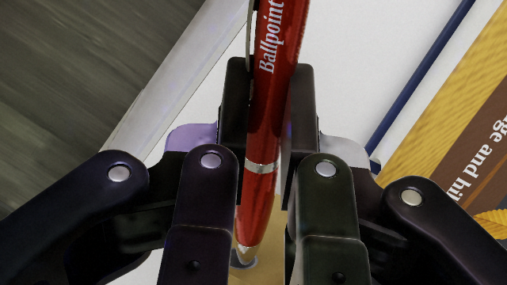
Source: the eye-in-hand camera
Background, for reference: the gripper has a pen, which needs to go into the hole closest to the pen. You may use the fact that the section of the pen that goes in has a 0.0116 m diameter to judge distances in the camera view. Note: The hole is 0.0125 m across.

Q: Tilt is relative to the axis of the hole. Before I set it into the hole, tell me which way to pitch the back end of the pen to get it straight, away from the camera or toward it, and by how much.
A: Away from the camera by 20°
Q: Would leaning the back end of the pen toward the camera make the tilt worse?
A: Yes
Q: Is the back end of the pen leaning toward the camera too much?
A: Yes
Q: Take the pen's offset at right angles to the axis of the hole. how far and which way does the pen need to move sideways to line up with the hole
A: 2.3 mm left
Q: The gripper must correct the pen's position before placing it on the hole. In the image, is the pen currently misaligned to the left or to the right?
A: To the right
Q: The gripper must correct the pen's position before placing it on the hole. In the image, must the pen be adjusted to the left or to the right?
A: To the left
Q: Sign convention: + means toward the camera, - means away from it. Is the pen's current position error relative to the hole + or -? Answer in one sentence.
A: The error is +.
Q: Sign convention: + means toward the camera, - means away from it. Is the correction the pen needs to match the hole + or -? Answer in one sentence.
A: The correction is -.
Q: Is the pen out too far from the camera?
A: No
